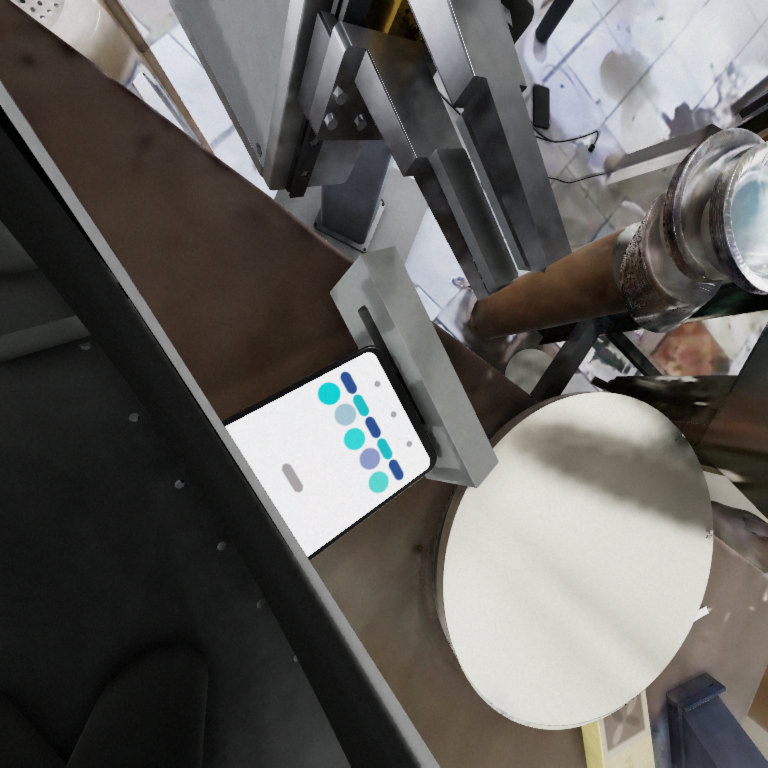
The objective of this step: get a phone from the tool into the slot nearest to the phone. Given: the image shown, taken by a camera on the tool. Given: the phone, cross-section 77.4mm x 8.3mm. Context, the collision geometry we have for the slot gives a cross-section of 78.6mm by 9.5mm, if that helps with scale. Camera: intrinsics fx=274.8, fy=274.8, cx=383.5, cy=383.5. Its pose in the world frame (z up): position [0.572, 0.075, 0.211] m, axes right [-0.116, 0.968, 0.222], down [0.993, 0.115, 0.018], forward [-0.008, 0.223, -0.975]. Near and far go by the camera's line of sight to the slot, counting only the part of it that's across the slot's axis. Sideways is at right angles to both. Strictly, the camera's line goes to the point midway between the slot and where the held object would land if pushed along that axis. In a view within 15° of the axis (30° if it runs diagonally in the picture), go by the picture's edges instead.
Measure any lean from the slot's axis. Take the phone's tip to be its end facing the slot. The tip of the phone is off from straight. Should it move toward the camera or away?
away
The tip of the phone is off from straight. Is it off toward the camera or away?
toward
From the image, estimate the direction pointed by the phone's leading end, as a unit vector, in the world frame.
[-0.57, 0.81, -0.12]
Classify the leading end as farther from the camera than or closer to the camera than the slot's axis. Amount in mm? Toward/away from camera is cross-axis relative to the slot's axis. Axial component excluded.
closer, 0.9 mm
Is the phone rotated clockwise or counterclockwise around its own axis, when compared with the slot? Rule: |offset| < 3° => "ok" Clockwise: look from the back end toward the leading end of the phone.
ok
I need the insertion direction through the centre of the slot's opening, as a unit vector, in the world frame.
[-0.53, 0.76, -0.38]
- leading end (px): (409, 402)
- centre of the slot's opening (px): (393, 370)
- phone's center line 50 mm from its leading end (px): (329, 452)
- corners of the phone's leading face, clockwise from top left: (378, 348), (382, 346), (440, 456), (432, 453)
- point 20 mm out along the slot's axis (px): (366, 385)
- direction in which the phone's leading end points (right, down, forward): [0.82, -0.48, 0.30]
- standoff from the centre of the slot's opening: 3.6 mm
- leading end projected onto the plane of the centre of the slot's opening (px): (413, 399)
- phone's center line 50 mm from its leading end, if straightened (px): (336, 454)
